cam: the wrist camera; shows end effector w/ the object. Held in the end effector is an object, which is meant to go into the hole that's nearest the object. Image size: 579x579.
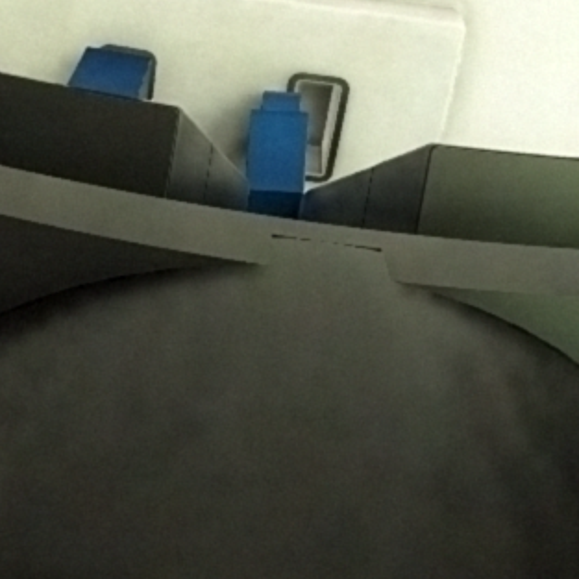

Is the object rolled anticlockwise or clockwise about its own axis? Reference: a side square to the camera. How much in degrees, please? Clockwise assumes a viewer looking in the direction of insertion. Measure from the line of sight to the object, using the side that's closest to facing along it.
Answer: 3° anticlockwise
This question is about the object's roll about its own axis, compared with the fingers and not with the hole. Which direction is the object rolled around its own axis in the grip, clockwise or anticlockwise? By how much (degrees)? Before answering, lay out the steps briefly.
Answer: Across its leading end, its midline runs from (262, 133) to (298, 135)
Square in the fingers, that would run from (262, 132) to (298, 137)
So it's rolled about 6° anticlockwise
Answer: 6° anticlockwise
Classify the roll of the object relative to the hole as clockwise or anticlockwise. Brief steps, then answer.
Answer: Across its leading end, its midline runs from (262, 133) to (298, 135)
Matched to the hole, that would run from (262, 132) to (298, 137)
So it's rolled about 6° anticlockwise
Answer: Anticlockwise
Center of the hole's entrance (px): (310, 129)
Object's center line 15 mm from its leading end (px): (276, 178)
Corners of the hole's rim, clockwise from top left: (298, 81), (339, 86), (322, 175), (282, 170)
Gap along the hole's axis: 2.9 mm
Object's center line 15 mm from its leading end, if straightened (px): (277, 178)
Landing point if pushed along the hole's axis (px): (281, 126)
